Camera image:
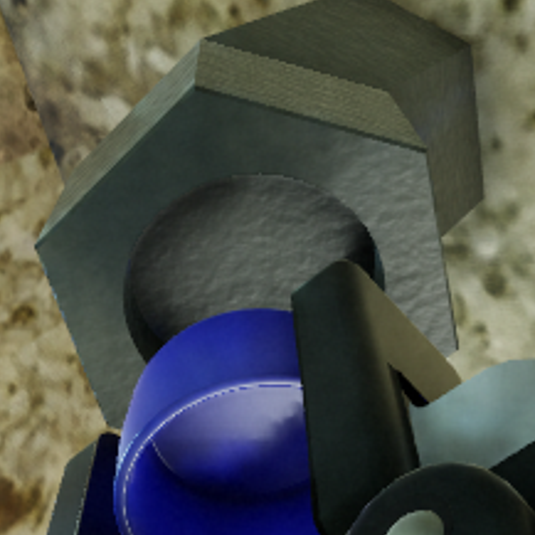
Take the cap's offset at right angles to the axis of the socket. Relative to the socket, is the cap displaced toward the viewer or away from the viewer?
Away from the viewer

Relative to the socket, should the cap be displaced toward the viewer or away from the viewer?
Toward the viewer

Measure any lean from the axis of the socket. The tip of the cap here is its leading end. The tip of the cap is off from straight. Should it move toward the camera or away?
away

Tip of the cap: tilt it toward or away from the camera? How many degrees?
Away, 4°

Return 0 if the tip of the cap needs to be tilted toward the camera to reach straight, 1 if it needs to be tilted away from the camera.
1

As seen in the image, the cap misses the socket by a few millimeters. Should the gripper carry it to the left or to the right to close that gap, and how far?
To the right, 1.0 mm

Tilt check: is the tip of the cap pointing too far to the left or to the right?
left

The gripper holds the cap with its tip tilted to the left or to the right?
The tip is tilted to the left.

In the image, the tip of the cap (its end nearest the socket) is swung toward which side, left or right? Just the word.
left
